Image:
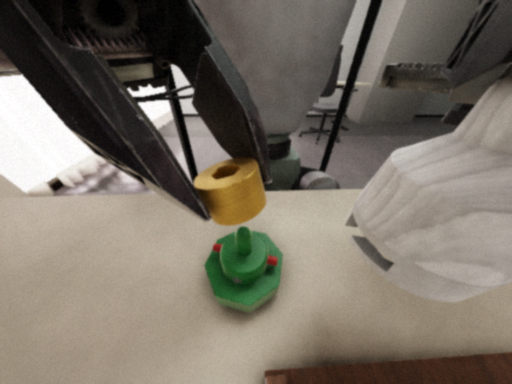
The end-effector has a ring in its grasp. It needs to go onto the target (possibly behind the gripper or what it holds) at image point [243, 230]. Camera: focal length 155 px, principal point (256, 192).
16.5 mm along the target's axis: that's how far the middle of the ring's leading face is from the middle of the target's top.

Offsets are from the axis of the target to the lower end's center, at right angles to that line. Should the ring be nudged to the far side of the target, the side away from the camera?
No
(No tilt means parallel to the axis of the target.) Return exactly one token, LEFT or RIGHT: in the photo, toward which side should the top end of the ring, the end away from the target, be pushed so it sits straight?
RIGHT
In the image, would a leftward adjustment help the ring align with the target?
No
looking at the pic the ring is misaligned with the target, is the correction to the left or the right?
to the right
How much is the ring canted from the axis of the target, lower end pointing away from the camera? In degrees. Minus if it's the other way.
-7
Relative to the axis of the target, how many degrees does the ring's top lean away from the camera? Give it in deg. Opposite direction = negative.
7
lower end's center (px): (238, 204)
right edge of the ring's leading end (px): (266, 196)
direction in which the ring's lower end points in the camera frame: [0.23, 0.81, 0.53]
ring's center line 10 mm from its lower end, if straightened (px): (237, 186)
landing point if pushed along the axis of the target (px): (240, 228)
